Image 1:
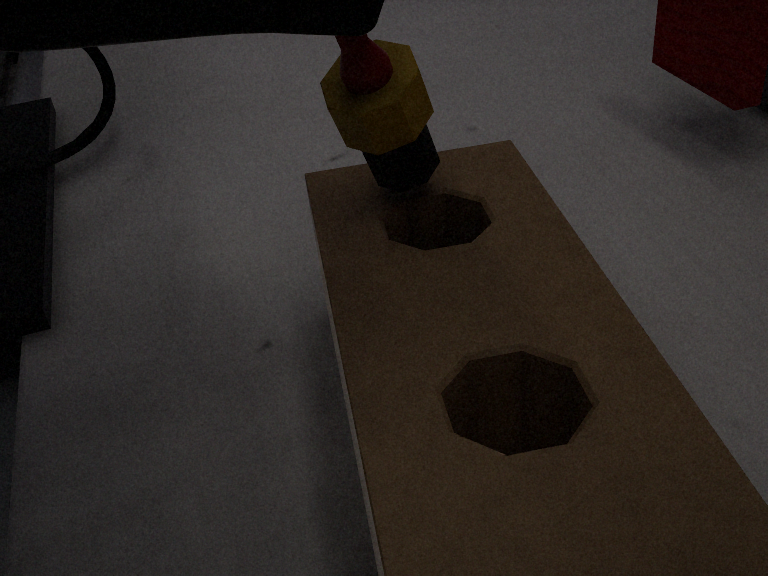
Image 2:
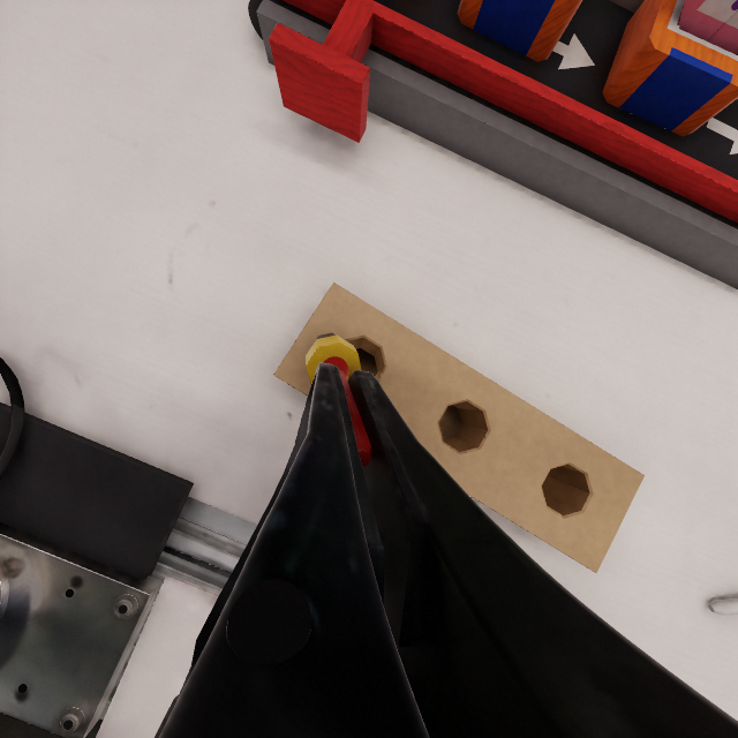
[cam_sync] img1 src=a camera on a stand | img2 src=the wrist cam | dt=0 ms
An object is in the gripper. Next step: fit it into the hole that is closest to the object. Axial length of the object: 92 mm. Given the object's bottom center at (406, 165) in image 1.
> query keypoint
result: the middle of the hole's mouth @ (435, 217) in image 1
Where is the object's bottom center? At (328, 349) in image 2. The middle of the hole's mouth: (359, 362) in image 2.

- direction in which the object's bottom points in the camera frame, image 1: [0.29, 0.51, 0.81]
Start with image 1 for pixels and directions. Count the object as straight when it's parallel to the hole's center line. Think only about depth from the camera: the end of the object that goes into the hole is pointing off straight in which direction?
Away from the camera
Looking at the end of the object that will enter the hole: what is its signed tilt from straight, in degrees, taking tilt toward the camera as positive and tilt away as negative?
-21°
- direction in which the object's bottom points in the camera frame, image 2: [-0.19, -0.32, 0.93]
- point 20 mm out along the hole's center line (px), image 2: (361, 357)
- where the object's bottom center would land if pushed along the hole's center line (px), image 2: (329, 351)
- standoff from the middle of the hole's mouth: 6 mm
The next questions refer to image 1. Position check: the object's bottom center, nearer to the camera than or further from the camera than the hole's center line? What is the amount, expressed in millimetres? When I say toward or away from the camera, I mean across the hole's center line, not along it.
15 mm further
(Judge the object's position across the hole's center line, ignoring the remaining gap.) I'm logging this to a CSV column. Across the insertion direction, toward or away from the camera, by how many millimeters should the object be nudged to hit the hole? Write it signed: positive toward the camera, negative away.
15
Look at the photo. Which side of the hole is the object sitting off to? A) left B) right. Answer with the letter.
A
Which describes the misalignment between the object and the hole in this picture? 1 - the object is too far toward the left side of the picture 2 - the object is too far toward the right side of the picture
1
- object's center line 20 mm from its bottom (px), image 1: (382, 108)
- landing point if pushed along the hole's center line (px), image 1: (408, 188)
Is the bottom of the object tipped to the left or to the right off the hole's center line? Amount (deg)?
12 degrees right
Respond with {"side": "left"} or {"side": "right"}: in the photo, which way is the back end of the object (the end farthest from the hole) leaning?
{"side": "left"}
